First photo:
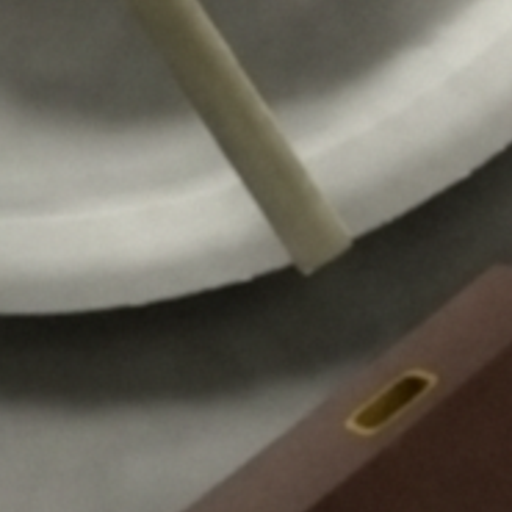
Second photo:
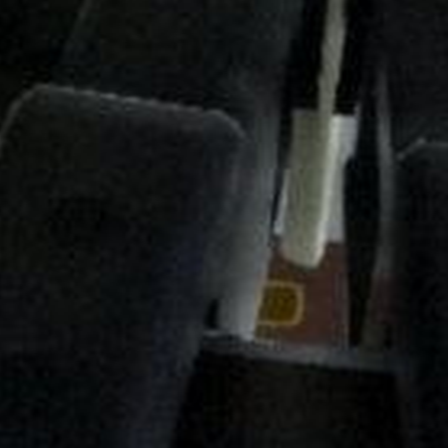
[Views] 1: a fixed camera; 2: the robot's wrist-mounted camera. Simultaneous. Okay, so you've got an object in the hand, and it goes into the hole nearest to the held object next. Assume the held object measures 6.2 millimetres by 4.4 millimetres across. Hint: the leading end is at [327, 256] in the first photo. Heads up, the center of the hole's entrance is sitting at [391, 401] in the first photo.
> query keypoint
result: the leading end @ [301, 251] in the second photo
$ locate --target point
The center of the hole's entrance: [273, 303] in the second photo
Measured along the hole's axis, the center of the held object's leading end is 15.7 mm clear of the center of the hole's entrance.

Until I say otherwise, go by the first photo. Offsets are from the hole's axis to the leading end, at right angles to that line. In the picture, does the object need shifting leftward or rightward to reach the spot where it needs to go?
It needs shifting leftward.
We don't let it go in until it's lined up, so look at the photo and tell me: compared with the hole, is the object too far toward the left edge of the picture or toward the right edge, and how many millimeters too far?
Toward the right edge, 3 mm
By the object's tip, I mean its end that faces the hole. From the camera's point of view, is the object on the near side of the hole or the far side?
The far side.
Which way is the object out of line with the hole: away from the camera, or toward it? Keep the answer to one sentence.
It is out of line away from the camera.
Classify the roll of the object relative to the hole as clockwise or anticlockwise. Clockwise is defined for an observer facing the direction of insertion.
clockwise
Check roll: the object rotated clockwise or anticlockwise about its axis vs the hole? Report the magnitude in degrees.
clockwise, 23°
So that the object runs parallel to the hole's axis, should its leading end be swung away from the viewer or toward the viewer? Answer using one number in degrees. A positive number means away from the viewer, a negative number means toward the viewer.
0
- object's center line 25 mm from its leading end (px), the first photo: [193, 52]
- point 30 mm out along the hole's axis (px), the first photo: [233, 161]
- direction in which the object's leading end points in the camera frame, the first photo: [0.52, 0.84, 0.16]
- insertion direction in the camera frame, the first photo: [0.51, 0.84, 0.16]
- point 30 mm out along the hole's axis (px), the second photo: [280, 231]
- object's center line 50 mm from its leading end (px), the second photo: [319, 94]
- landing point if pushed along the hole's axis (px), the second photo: [296, 287]
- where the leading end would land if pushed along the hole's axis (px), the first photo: [405, 375]
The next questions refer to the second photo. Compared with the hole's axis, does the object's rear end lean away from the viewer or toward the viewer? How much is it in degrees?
away, 1°
